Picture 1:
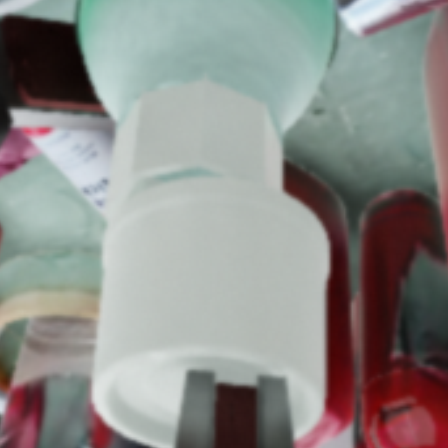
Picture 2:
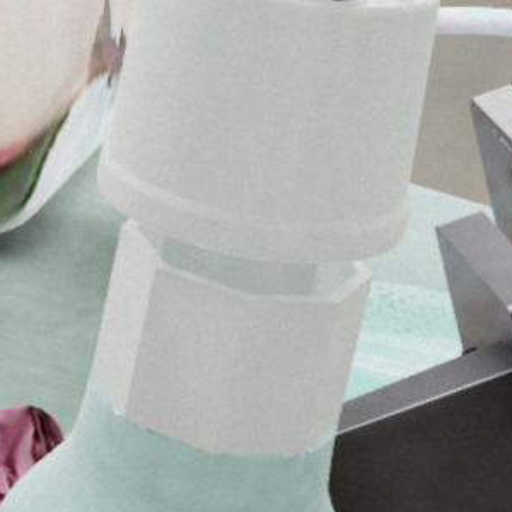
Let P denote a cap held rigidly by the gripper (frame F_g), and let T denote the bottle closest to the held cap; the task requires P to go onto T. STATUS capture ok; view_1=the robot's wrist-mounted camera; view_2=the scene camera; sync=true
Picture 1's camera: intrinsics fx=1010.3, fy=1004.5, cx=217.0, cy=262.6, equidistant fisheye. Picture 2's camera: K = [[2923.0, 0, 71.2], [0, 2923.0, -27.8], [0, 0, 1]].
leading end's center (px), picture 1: (216, 243)
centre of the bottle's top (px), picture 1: (193, 223)
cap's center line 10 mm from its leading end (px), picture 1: (213, 302)
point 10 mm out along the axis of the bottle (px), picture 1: (190, 277)
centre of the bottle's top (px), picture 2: (247, 249)
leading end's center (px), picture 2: (249, 213)
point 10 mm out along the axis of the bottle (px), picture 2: (267, 158)
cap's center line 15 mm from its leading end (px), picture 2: (274, 71)
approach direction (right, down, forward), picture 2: [-0.19, 0.94, 0.30]
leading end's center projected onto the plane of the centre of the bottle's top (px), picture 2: (238, 261)
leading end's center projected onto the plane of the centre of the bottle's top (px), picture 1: (218, 215)
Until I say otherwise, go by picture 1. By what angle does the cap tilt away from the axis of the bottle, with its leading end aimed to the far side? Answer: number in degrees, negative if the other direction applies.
-3
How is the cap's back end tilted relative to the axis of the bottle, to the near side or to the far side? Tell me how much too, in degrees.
3 deg to the far side
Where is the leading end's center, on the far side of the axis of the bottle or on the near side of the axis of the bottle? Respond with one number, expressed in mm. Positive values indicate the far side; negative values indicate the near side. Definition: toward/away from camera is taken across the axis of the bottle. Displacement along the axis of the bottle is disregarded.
-2
